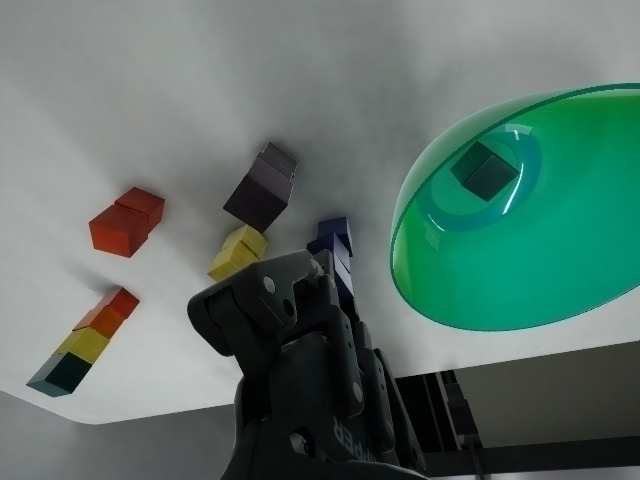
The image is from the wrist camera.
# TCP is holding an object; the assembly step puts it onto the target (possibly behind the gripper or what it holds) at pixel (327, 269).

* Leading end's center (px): (326, 271)
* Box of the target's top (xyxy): [303, 251, 350, 285]
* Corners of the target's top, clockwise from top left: (303, 264), (333, 251), (350, 273), (321, 285)
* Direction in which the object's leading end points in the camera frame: [0.00, -0.44, 0.90]
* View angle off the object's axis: 32.8°
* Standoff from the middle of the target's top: 7 mm
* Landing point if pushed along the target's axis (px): (326, 264)

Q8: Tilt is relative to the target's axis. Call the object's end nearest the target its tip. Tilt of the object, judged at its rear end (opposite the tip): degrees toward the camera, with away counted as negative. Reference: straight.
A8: 11.1°

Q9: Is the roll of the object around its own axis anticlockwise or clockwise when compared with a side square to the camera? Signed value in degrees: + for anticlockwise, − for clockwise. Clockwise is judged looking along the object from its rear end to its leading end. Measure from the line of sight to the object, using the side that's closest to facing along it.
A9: 28.6

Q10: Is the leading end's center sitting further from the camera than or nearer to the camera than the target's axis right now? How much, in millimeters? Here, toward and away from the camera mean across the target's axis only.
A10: 5 mm nearer

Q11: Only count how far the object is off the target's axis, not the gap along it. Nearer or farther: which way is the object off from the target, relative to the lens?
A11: Nearer

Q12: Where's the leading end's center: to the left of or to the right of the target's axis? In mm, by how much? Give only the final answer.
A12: 0 mm

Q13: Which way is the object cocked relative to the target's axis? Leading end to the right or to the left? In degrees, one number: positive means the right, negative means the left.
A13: -2.3
